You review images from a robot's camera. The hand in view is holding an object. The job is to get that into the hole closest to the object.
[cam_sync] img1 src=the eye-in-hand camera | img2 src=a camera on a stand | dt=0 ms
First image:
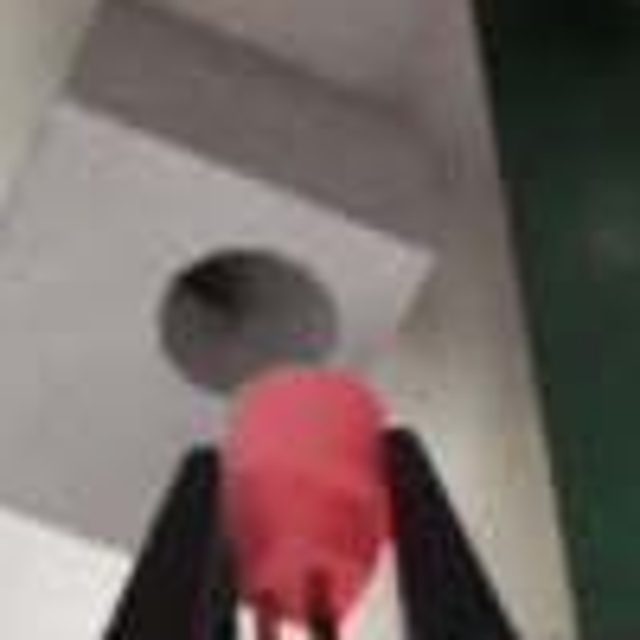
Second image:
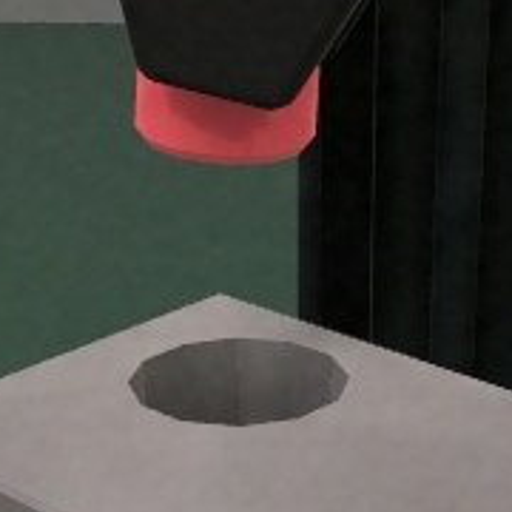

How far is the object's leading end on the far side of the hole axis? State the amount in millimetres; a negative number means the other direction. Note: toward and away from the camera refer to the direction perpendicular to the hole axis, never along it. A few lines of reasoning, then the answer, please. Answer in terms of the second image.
The second image: leading end at (224, 140), hole at (238, 379)
The first image: leading end at (304, 423), hole at (247, 326)
Let g be the gap along the axis, d the offset away from the second image's camera, and s the offset to the right in the second image
s ≈ -0.9 mm
In the second image it looks 23.4 mm out along the axis: 0.92 g + 0.4 d = 23.4
In the first image it looks 6.7 mm across the axis (right is positive): 0.91 d + 0.42 s = 6.7
Solving: g = 22.1 mm, d = 7.8 mm
=> +7.8
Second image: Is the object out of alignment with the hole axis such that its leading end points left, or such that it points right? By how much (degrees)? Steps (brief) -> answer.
Leading end at (224, 140)
10 mm back along its center line: (230, 37)
If it were straight, that would be at (222, 37)
The difference has a component of 7.8 px right
At about 10.51 px/mm, that's 7.8 / 10.51 = 0.7 mm
Its tail end leans asin(0.7 / 10) = 4° that way, so its leading end points left
=> 4° left
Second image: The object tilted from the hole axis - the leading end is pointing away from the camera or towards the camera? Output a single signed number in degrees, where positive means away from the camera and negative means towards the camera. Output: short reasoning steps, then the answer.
If it were straight, the object would be seen about 74° from end-on
It's seen about 74° from end-on
Its tail end leans 74 - 74 = 0°
=> 0
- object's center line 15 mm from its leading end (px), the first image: (306, 533)
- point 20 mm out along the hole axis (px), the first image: (238, 436)
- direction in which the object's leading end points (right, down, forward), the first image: [-0.01, -0.46, 0.89]
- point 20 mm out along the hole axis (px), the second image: (234, 185)
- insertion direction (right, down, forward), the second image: [0.02, 0.88, 0.47]
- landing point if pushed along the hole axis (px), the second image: (229, 349)
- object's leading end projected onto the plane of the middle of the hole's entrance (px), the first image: (307, 303)
